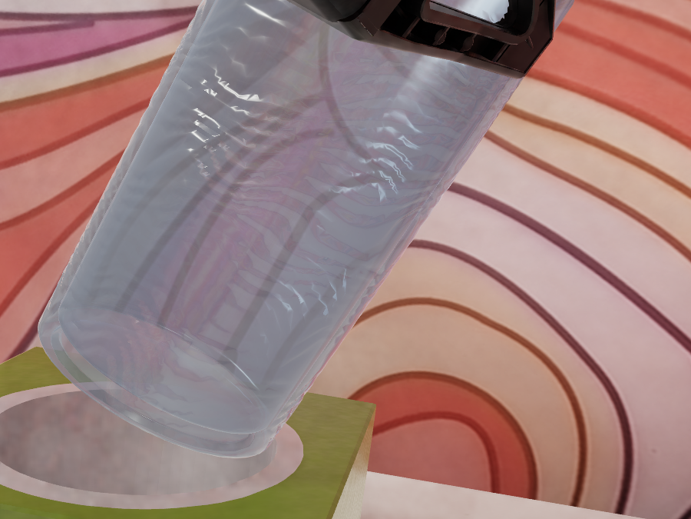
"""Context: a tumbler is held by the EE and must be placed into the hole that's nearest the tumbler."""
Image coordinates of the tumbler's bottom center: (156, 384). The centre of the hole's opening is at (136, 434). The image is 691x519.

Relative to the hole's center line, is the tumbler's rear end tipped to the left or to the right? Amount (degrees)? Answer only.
23° right

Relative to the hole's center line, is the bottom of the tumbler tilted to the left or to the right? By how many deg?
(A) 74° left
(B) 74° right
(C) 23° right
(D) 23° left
D

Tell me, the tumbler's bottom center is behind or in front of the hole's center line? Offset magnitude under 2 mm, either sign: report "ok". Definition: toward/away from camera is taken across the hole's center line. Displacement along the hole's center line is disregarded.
ok

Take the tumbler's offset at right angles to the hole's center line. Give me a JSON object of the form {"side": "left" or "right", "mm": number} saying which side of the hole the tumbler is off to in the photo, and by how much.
{"side": "right", "mm": 4}

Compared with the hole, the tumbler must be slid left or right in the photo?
Left

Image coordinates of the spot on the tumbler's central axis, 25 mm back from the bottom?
(204, 303)

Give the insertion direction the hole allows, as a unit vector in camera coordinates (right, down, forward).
[-0.14, 0.98, 0.12]

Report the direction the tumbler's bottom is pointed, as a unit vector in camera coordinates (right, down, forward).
[-0.52, 0.85, 0.07]

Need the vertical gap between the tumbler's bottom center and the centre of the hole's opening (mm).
14

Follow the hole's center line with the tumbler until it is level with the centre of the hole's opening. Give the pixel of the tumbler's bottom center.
(151, 435)
